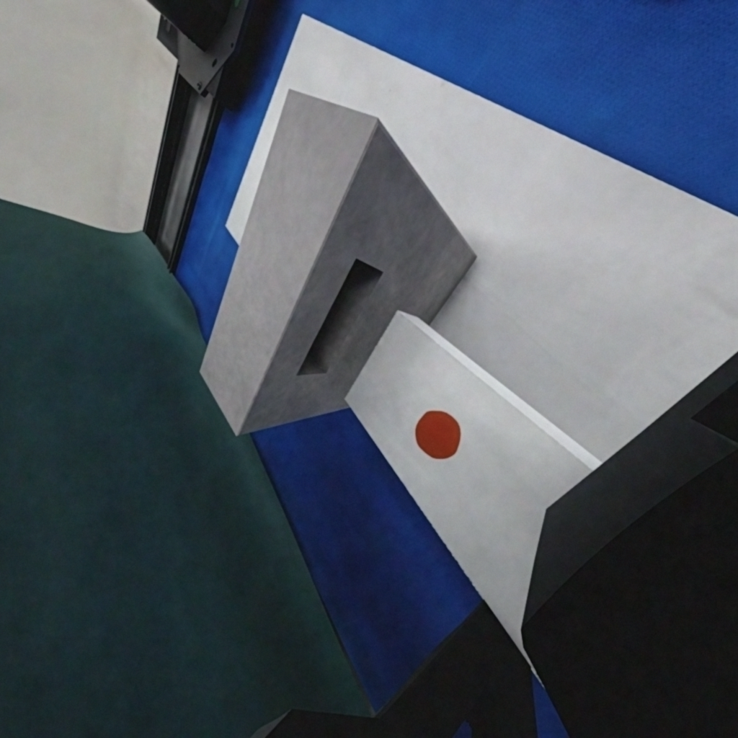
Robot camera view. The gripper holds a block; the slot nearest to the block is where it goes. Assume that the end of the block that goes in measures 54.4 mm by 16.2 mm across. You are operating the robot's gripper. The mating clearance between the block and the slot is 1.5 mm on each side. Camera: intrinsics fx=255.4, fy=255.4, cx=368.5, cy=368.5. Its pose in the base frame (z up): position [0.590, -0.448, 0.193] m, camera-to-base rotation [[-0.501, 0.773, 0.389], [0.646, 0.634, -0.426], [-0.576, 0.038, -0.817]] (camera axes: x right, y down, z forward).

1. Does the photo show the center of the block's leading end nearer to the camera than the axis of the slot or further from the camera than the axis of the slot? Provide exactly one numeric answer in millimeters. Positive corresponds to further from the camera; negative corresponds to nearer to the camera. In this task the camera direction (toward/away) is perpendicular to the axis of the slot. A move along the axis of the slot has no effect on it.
26
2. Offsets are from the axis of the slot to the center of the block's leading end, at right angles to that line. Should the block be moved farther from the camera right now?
No
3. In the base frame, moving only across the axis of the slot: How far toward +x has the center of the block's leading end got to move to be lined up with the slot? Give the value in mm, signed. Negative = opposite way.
-8
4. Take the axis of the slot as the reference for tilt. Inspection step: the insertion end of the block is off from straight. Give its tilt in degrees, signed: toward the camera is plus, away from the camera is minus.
-10°
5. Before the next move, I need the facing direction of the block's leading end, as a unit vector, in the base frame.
[0.01, -0.98, -0.18]
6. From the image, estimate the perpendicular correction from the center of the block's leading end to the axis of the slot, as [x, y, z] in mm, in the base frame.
[-8.4, 0.0, 24.2]
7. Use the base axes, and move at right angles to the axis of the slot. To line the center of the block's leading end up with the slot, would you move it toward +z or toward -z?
+z
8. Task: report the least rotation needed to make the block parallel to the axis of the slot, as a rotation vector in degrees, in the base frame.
[-11, 0, -1]
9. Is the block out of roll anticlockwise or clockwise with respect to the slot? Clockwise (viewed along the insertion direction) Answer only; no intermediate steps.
anticlockwise
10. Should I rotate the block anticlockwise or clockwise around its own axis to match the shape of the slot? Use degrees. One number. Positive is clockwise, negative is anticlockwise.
2
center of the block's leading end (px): (379, 359)
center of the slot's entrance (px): (338, 325)
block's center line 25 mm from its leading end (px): (409, 392)
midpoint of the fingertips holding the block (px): (599, 585)
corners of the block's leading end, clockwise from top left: (397, 309), (417, 317), (365, 398), (344, 398)
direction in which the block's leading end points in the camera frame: [-0.53, -0.62, 0.57]
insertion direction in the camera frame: [-0.65, -0.63, 0.43]
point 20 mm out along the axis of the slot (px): (367, 352)
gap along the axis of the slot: 15 mm
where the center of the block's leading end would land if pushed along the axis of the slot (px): (361, 343)
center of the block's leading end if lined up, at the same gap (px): (358, 344)
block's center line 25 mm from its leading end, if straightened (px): (414, 392)
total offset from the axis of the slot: 26 mm
